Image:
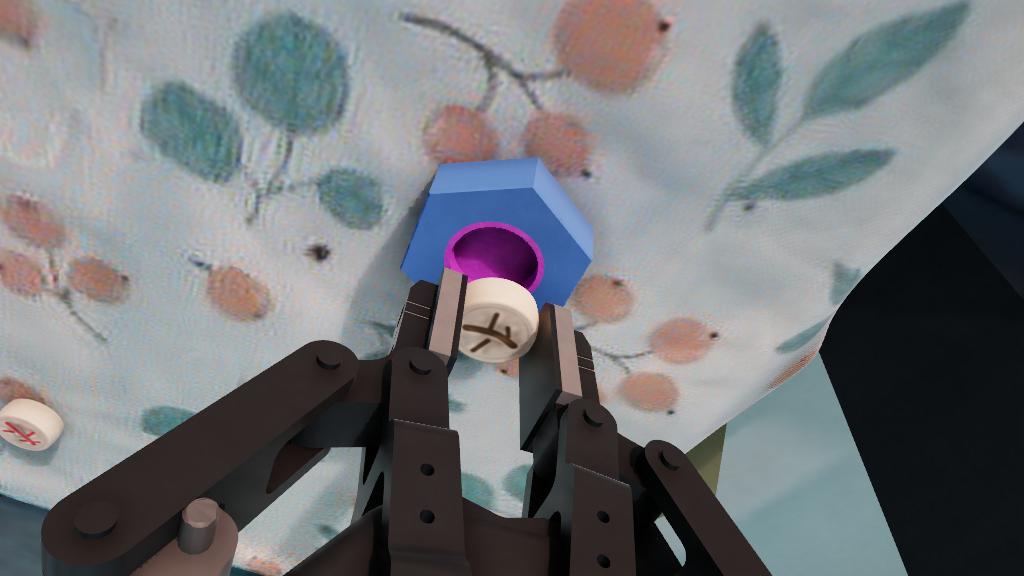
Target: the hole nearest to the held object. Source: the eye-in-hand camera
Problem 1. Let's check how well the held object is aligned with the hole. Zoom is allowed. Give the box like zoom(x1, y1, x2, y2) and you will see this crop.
zoom(440, 190, 650, 400)
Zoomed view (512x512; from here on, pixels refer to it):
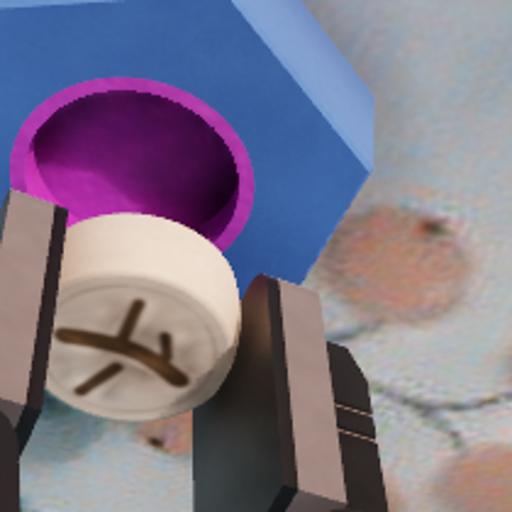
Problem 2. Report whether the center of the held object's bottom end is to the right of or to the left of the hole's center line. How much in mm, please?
right, 2.9 mm
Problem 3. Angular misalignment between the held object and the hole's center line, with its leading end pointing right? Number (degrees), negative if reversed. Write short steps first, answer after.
Leading end at (133, 290)
10 mm back along its center line: (126, 350)
If it were straight, that would be at (122, 346)
The difference has a component of 4.9 px right
At about 8.92 px/mm, that's 4.9 / 8.92 = 0.5 mm
Its tail end leans asin(0.5 / 10) = 3° that way, so its leading end points left
Answer: -3
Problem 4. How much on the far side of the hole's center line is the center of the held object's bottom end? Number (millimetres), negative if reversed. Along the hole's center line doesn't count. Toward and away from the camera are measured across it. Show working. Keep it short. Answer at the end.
Leading end at (133, 290), hole at (131, 182)
Gap along the axis ≈ 13.2 mm
Pushed straight in, it lands at (147, 222)
Its miss has a component of 35.8 px to the far side
Scale that way ≈ 6.53 px/mm
Offset = 35.8 / 6.53 = 5.5 mm
Answer: 5.5
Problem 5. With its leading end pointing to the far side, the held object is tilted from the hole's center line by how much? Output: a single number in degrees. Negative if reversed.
-3
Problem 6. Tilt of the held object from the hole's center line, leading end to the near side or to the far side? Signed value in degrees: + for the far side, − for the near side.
-3
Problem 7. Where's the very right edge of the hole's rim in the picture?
(236, 204)
